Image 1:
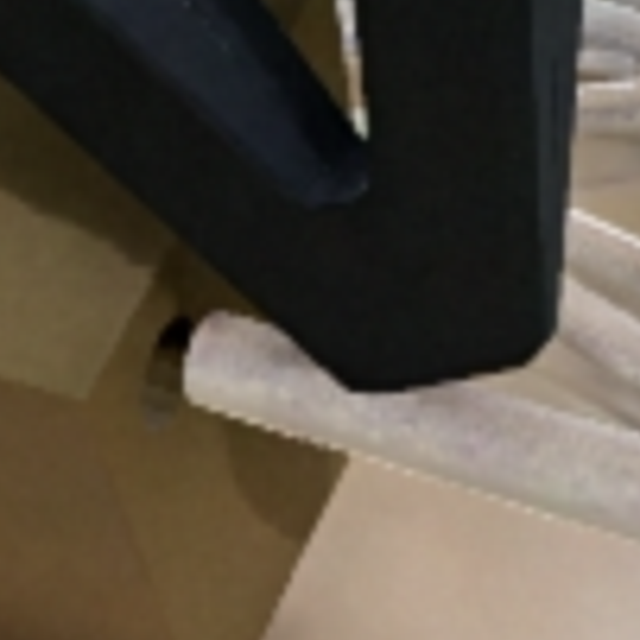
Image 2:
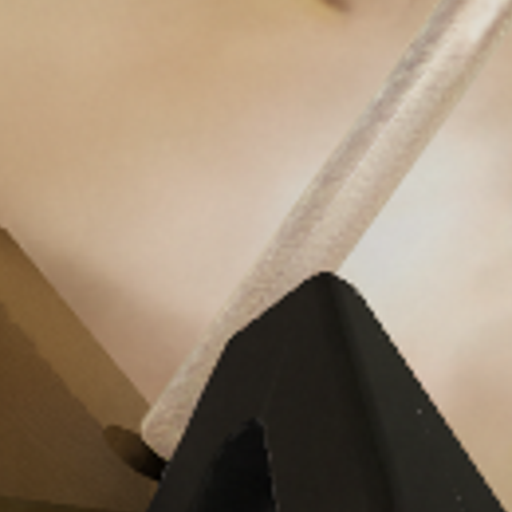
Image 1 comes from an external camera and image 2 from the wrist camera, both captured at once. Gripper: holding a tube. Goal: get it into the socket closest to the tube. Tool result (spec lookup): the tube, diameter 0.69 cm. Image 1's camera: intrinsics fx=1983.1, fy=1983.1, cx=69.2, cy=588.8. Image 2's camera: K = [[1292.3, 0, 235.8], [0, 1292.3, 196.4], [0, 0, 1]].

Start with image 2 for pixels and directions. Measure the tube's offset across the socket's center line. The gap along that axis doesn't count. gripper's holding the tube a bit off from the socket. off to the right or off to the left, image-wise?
to the right
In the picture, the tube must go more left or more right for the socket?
More left
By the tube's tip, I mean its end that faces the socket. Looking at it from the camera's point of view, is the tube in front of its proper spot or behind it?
front
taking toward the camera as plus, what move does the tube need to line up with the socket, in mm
-2.0 mm
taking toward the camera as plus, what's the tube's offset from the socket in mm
+2.0 mm
